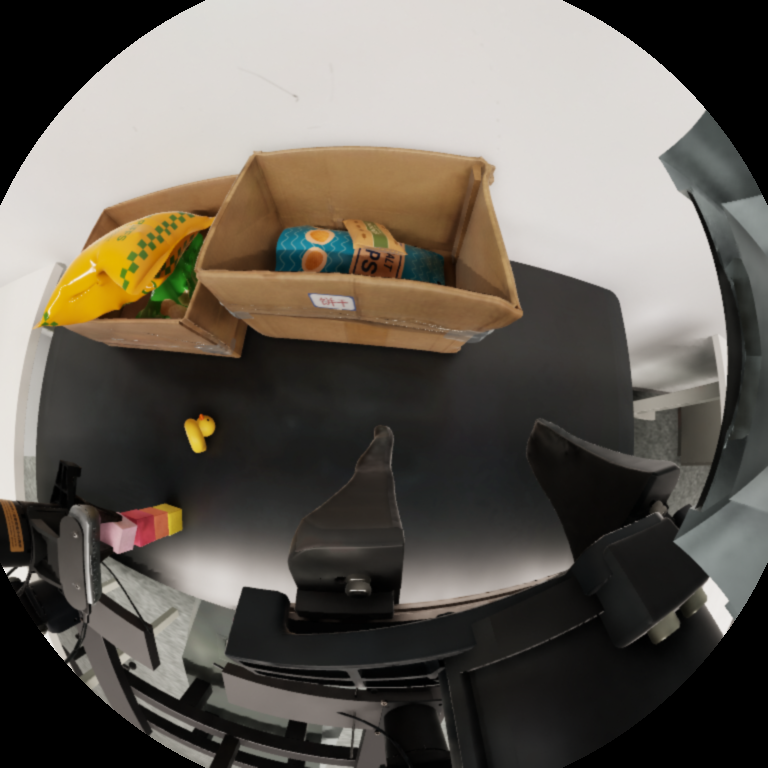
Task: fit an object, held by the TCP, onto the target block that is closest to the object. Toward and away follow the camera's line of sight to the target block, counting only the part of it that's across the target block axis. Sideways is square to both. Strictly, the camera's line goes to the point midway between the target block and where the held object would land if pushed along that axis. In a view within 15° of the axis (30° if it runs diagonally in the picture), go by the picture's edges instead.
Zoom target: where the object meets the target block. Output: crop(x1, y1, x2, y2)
crop(80, 470, 180, 570)
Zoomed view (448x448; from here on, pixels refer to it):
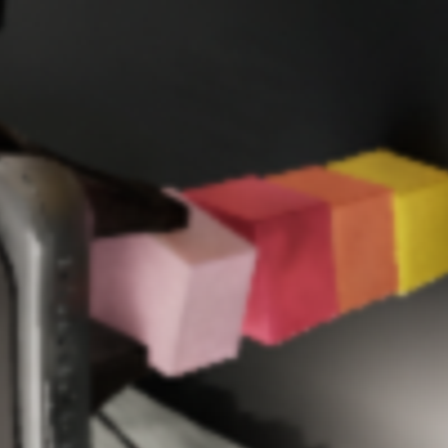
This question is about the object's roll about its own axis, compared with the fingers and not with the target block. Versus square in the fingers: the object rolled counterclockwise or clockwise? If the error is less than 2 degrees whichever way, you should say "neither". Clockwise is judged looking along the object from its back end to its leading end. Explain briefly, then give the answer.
Across its leading end, its midline runs from [192, 324] to [214, 217]
Square in the fingers, that would run from [200, 329] to [205, 212]
So it's rolled about 10° clockwise
So: Clockwise
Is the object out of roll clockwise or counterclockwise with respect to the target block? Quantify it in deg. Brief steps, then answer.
Across its leading end, its midline runs from [192, 324] to [214, 217]
Matched to the target block, that would run from [205, 331] to [201, 210]
So it's rolled about 16° clockwise
So: Clockwise, 16 degrees
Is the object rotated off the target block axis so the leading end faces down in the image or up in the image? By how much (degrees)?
Down, 2 degrees
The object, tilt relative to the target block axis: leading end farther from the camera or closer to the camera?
Farther
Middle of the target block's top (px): [221, 268]
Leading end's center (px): [202, 271]
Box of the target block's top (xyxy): [175, 190, 270, 347]
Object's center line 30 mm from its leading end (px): [140, 286]
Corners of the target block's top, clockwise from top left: [175, 190], [257, 222], [270, 347], [188, 311]
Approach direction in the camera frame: [-0.06, 0.19, 0.98]
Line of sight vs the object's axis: 40 degrees
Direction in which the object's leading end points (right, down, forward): [-0.21, 0.29, 0.93]
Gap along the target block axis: 7.9 mm
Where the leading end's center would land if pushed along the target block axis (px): [220, 266]
